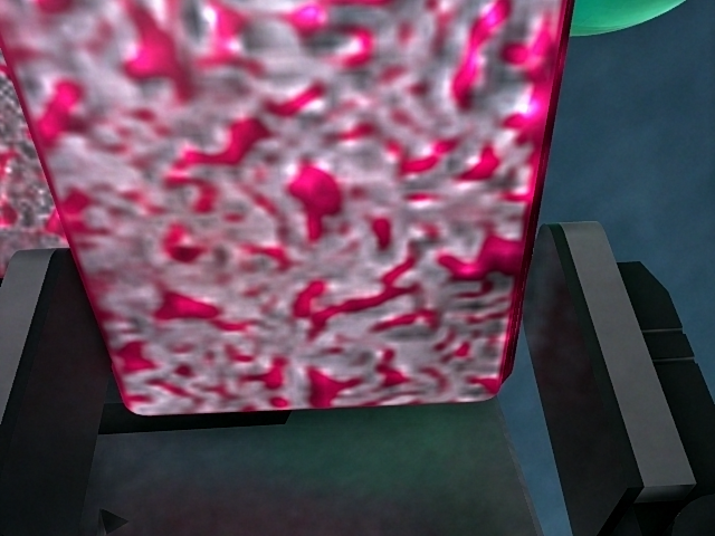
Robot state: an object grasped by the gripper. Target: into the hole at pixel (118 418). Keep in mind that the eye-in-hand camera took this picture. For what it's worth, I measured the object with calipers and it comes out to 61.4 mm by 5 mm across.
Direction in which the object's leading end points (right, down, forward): [0.02, 0.76, 0.64]
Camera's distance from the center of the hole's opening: 13.4 cm
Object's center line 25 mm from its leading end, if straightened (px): (342, 299)
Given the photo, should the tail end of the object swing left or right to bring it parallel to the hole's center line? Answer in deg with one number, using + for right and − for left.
8
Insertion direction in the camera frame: [-0.13, 0.70, 0.70]
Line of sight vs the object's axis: 39°
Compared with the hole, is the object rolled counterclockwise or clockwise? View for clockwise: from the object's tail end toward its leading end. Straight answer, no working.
Clockwise
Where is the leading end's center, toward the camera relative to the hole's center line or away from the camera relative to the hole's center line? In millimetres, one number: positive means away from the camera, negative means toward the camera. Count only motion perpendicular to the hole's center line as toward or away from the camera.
-7
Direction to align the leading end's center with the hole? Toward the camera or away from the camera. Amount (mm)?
Away, 7 mm
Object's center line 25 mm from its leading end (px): (315, 287)
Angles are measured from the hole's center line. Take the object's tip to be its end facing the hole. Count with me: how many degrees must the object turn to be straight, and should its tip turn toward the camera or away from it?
6 degrees, away from the camera.
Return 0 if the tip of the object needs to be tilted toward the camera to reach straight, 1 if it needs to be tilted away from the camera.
1
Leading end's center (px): (324, 402)
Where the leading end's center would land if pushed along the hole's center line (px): (317, 444)
